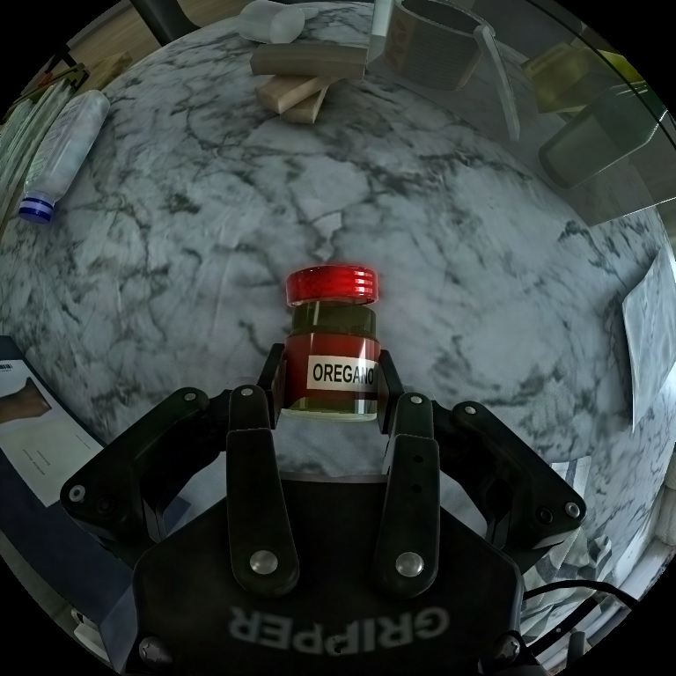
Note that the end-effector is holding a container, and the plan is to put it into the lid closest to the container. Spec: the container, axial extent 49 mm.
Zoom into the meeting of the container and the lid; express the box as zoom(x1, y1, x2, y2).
zoom(230, 260, 430, 460)
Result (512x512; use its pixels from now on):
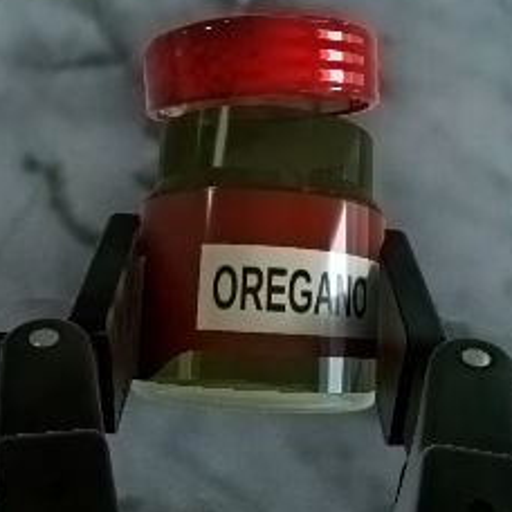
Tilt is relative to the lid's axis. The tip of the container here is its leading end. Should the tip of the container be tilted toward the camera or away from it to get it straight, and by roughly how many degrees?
Toward the camera, 13°
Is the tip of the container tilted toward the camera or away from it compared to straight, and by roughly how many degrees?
Away from the camera, 13°
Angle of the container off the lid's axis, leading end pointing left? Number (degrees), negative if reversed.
-6
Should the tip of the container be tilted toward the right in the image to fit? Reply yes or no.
no
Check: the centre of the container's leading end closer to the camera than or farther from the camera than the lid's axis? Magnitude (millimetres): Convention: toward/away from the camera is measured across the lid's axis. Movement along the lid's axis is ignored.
Hard to tell from this view: somewhere between 3.0 mm closer and 11.0 mm farther. I'd look again from closer, or from another side.
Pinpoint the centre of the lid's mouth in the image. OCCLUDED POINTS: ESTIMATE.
[262, 111]
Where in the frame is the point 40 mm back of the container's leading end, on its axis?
[256, 356]
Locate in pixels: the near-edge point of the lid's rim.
[261, 94]
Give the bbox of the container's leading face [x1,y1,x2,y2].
[161, 104, 372, 170]
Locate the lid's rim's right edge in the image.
[369, 105]
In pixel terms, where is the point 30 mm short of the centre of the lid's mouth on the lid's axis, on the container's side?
[271, 270]
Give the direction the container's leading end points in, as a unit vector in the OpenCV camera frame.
[0.04, -0.97, 0.23]
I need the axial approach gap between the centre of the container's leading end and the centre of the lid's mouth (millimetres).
5.8 mm
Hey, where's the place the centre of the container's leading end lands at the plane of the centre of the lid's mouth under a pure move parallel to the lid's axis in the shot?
[265, 111]
